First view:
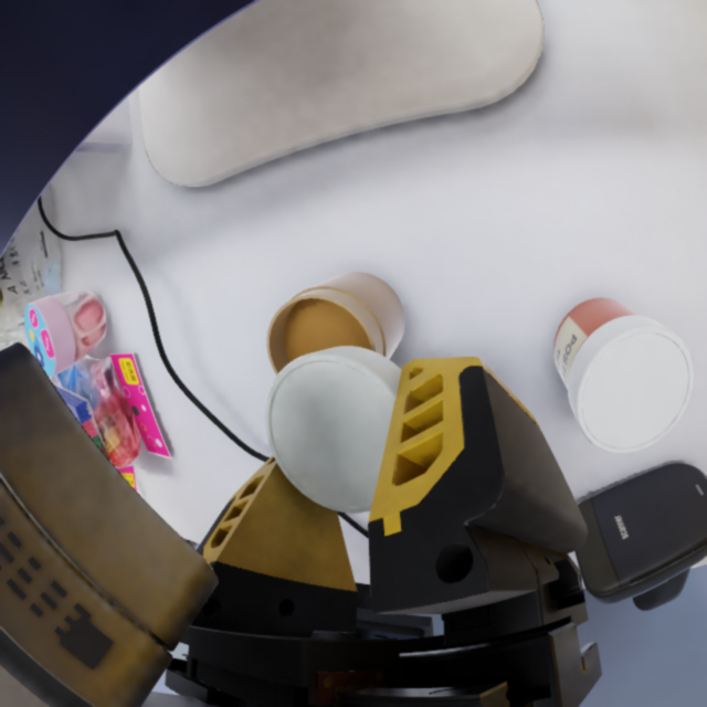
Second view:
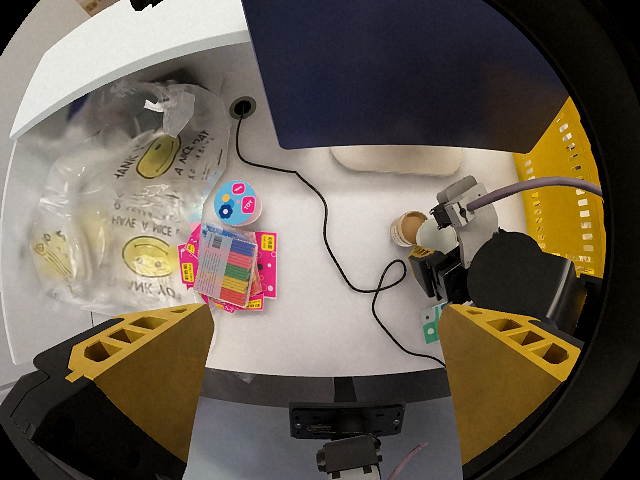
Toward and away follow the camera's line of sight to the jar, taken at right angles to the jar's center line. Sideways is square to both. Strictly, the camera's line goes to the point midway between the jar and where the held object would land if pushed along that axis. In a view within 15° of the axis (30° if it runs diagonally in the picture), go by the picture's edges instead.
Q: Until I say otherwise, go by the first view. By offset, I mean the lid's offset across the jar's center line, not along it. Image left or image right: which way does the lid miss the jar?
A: Image right

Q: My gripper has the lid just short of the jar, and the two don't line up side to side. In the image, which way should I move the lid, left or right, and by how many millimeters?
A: Left, 26.6 mm

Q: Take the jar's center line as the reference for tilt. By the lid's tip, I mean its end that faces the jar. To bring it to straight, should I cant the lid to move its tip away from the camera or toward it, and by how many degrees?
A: Tip toward the camera, 3.3°

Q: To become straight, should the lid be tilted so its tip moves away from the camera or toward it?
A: It should be tilted so its tip moves toward the camera.

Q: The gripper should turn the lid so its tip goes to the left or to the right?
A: So the tip goes to the left.
